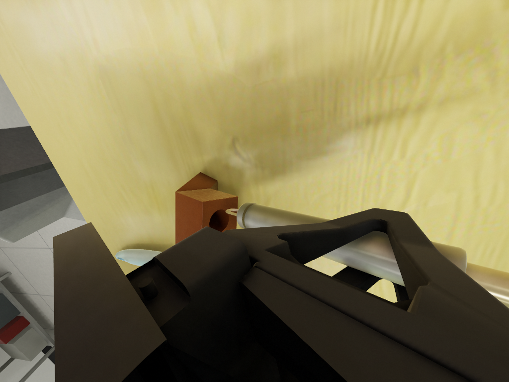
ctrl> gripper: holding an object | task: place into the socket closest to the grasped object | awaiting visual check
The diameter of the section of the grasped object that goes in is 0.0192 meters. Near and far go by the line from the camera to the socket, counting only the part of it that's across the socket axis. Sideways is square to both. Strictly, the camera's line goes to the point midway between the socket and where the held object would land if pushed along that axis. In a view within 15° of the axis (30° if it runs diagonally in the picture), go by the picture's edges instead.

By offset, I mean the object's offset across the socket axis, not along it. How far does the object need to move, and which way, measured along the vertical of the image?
11.1 mm toward the bottom
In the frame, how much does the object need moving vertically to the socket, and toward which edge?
11.1 mm, toward the bottom edge
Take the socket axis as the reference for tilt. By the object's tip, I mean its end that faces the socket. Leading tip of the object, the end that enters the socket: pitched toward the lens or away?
Away
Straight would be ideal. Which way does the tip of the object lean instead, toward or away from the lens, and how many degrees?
Away from the lens, 4.9°
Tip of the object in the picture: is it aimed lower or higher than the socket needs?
lower
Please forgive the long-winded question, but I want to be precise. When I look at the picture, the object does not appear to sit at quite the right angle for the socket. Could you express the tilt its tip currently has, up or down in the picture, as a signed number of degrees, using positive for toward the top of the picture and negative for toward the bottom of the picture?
-2.2°
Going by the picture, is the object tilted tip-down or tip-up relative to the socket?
tip-down
